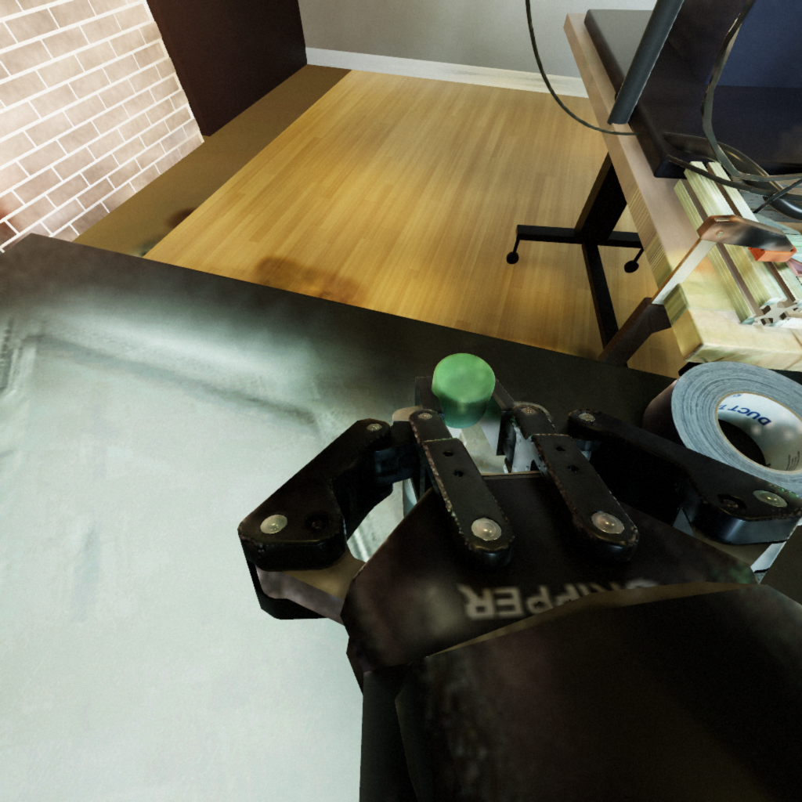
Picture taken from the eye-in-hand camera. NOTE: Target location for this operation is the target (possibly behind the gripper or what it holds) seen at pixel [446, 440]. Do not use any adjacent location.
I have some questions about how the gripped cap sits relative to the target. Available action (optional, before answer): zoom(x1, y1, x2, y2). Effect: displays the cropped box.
zoom(390, 340, 530, 480)
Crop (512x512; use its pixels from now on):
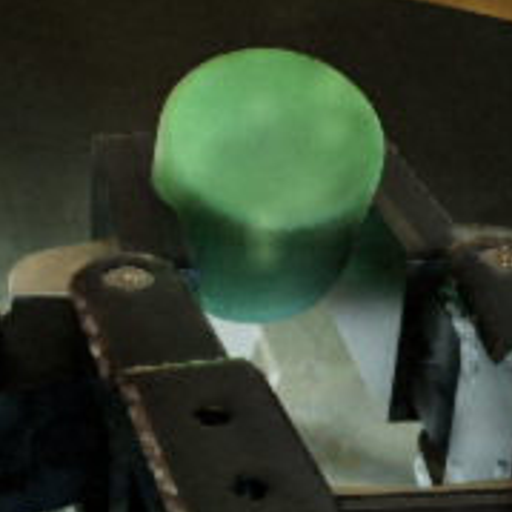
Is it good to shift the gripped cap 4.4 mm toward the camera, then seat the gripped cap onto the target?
Yes. It's already straight, so go ahead.
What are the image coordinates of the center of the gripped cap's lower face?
(245, 237)
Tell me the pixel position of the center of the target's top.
(207, 366)
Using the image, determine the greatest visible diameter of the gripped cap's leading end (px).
200 px
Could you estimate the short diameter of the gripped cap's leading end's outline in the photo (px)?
166 px
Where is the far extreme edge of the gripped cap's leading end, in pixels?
(265, 159)
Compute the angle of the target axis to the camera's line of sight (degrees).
26°
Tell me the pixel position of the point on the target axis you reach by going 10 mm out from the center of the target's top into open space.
(215, 336)
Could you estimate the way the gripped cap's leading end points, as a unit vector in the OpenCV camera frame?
[0.00, 0.52, 0.85]
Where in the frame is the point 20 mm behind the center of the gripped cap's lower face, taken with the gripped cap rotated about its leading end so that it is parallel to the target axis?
(268, 147)
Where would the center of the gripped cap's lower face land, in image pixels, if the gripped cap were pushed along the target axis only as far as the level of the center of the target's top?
(218, 341)
